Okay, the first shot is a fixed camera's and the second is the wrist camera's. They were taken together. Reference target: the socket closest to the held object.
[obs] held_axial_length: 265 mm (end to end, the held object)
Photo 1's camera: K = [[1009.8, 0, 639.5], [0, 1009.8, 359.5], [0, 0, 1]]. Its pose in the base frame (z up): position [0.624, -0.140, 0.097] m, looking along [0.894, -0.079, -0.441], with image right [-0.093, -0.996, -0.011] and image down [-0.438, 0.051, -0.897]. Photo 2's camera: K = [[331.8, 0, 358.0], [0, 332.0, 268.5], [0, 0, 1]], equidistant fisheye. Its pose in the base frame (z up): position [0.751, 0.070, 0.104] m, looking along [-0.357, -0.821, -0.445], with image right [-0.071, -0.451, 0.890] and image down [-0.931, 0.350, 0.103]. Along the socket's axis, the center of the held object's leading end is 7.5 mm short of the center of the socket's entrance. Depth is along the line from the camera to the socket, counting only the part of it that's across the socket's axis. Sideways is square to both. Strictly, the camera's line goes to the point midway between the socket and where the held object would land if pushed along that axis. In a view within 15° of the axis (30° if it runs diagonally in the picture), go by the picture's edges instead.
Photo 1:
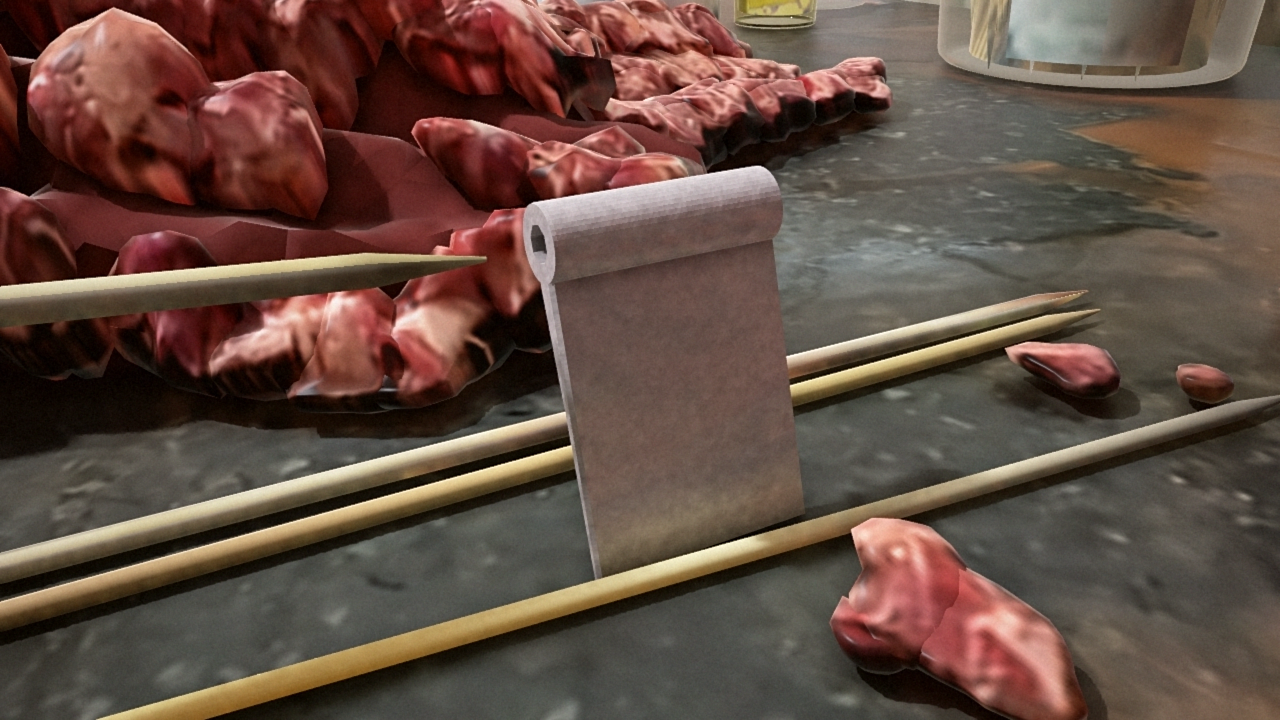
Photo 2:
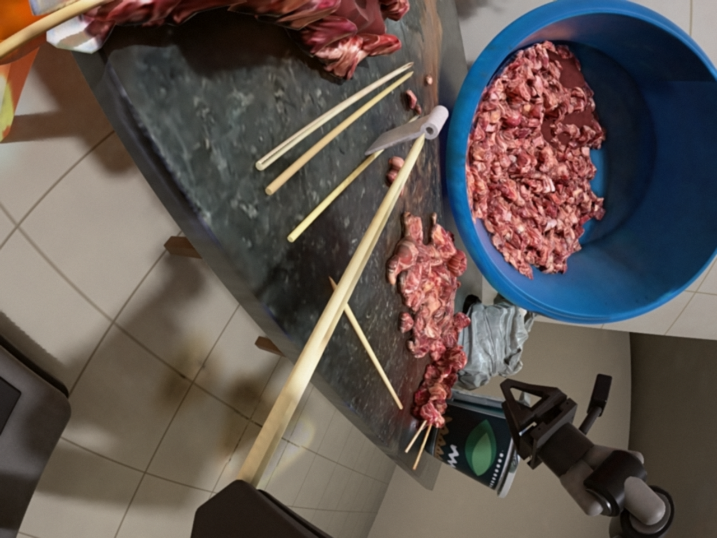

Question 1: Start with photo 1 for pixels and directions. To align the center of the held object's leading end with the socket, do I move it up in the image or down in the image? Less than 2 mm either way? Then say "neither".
neither

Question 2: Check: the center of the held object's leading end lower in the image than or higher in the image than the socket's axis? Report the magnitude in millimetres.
lower, 0.7 mm

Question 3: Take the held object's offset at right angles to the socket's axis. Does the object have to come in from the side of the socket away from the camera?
Yes

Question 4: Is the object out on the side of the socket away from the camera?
Yes

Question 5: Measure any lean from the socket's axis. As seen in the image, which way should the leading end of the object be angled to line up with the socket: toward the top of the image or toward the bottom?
top

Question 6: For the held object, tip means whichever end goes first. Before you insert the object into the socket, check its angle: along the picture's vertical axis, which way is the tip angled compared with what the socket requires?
Down
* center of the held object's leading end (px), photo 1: [486, 259]
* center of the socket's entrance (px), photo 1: [538, 244]
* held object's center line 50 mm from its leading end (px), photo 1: [79, 299]
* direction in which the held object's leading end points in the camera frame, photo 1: [0.90, -0.14, 0.42]
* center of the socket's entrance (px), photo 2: [429, 131]
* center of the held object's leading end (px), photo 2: [424, 133]
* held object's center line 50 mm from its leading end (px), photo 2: [407, 167]
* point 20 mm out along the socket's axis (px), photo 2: [421, 143]
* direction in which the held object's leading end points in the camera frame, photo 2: [0.33, -0.66, 0.67]
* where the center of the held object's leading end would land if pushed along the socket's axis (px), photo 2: [427, 129]
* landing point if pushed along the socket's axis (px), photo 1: [535, 250]

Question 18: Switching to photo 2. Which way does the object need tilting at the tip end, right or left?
Right

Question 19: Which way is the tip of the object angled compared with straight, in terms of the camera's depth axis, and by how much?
Away from the camera, 4°

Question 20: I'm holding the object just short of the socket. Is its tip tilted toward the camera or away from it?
Away from the camera.
